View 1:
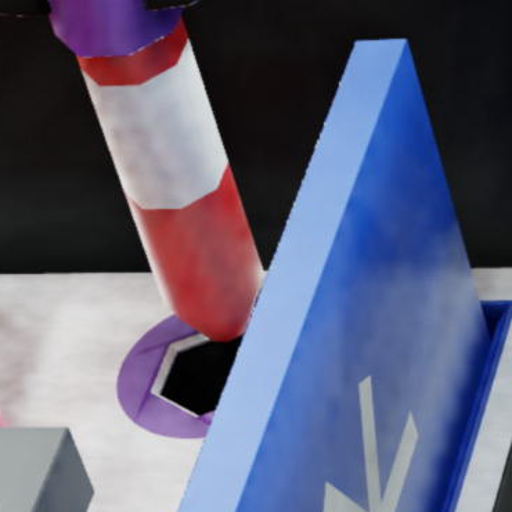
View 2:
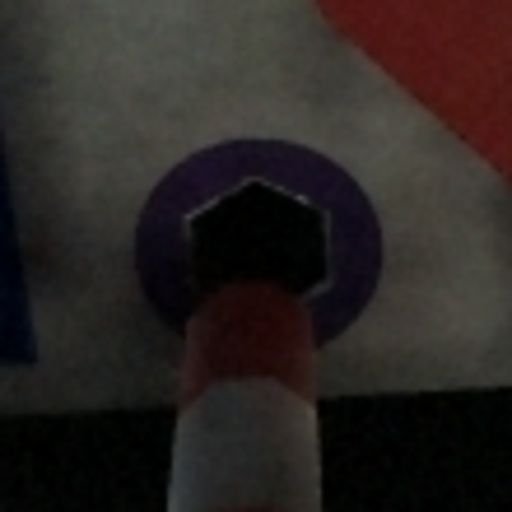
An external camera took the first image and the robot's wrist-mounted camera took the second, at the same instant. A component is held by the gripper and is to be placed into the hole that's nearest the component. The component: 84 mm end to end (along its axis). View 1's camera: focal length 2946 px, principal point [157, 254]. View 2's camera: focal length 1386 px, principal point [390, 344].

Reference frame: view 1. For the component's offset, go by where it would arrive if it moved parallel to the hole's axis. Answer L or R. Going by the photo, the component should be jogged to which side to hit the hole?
L

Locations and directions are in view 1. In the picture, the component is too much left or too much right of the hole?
Too much right

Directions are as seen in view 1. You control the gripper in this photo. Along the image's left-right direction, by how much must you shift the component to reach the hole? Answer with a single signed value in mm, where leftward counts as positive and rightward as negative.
+3.8 mm

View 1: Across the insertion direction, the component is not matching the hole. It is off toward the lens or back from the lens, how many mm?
Back from the lens, 4.4 mm.

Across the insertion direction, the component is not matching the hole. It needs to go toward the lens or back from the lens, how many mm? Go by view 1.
Toward the lens, 4.4 mm.
